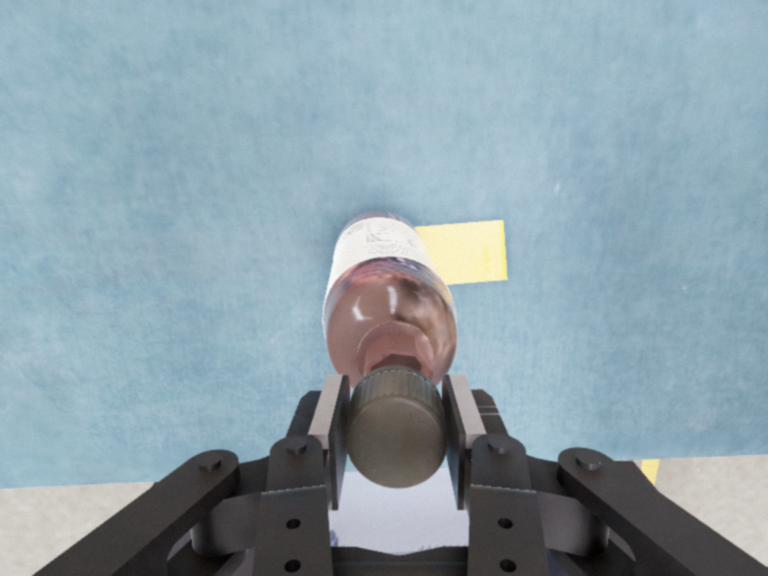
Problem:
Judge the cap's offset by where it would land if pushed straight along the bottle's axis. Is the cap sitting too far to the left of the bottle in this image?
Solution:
Yes
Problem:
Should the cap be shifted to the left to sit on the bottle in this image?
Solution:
No
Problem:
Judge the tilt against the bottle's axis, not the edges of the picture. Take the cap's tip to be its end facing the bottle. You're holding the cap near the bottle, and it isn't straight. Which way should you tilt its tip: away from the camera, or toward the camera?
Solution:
toward
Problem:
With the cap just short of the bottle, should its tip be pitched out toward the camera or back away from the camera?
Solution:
Out toward the camera
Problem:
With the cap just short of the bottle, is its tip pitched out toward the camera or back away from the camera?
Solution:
Back away from the camera
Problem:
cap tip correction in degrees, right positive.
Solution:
-4
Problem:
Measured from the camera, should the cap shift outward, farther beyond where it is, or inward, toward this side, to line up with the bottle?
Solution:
Outward
